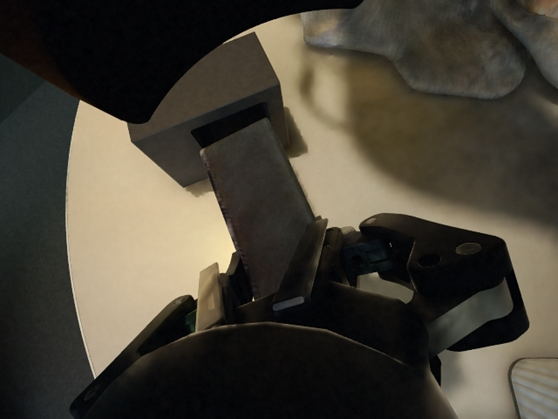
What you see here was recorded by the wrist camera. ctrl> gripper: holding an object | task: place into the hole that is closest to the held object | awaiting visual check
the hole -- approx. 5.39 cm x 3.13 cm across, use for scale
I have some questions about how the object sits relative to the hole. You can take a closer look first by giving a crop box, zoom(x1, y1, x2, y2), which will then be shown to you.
zoom(50, 10, 340, 300)
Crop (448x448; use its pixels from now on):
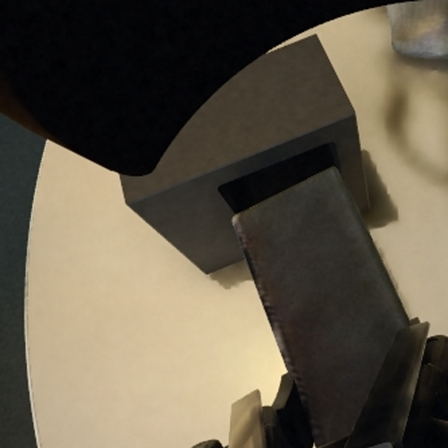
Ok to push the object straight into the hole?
No. Tilt the object's back end 5° towards the camera, pivoting on its leading end. Turn it 9° clockwise, as seen from its back end. Then slide it straight in.
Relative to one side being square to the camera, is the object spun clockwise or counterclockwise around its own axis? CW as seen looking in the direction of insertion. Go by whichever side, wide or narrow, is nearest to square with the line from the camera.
Counterclockwise
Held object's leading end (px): (292, 202)
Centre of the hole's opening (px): (285, 184)
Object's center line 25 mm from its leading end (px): (312, 250)
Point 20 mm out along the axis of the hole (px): (298, 220)
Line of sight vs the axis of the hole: 52°
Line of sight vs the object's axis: 60°
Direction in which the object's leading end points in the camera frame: [-0.38, -0.89, 0.25]
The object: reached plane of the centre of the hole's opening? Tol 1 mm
No
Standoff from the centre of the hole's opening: 10.4 mm
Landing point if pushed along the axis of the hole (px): (285, 184)
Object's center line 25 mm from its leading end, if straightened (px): (310, 249)
